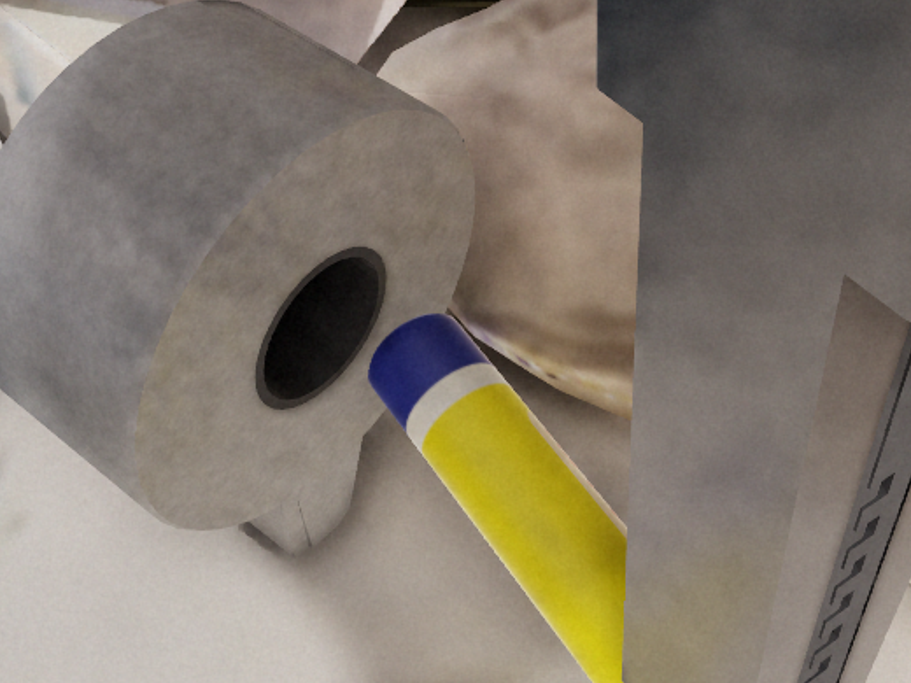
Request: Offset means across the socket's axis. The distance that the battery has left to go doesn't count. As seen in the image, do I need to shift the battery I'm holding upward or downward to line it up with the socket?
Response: downward
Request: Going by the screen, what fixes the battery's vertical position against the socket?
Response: Bring it lower
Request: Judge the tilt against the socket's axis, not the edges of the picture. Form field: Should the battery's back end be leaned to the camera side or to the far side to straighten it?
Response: The back end should be leaned 6.4° to the far side.
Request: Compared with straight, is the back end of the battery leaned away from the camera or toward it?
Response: Toward the camera
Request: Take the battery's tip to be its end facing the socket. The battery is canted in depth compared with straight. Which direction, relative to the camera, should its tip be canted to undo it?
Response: Toward the camera
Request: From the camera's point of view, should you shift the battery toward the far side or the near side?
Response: The near side
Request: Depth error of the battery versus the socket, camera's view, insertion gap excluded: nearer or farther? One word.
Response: farther
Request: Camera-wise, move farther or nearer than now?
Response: Nearer
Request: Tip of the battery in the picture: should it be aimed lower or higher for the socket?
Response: lower
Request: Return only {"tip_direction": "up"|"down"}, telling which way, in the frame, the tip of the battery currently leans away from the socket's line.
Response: {"tip_direction": "up"}
